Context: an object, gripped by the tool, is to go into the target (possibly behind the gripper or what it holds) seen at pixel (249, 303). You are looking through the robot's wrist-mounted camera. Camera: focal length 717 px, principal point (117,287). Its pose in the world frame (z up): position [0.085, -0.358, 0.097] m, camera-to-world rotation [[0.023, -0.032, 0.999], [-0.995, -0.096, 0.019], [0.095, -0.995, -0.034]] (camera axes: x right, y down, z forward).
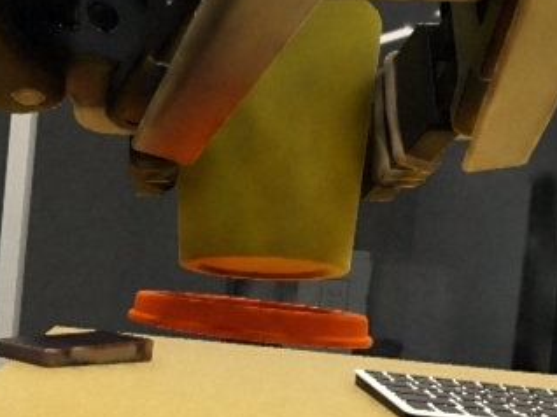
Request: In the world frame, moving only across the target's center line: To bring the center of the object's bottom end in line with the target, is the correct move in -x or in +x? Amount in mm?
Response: Hard to tell from this view: probably between 3.0 mm -x and 7.0 mm +x. I'd look again from closer, or from another side.
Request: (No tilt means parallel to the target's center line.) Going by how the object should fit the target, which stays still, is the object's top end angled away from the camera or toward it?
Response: The top end is angled 8 degrees away from the camera.
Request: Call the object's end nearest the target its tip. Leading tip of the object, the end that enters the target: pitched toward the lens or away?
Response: Toward the lens
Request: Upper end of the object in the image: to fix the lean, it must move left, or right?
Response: right
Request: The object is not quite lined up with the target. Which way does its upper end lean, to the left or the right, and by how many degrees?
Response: To the left, 3°
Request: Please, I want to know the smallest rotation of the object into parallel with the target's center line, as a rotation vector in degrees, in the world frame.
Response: [1, -8, 0]
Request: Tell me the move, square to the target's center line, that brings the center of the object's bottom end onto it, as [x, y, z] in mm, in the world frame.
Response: [0.4, 1.9, 0.0]
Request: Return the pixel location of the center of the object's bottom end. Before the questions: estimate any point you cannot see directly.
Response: (262,269)
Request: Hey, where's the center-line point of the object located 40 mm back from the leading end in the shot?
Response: (271,92)
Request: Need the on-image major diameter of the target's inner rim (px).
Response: 183 px
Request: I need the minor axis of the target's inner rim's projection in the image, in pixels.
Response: 7 px
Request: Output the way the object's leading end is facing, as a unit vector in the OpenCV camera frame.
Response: [-0.08, 0.99, -0.11]
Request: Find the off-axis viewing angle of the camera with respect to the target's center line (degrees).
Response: 88°
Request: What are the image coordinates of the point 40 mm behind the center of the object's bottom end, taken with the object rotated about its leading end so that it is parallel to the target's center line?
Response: (280,85)
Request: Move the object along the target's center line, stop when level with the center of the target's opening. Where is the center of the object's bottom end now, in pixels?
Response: (258,304)
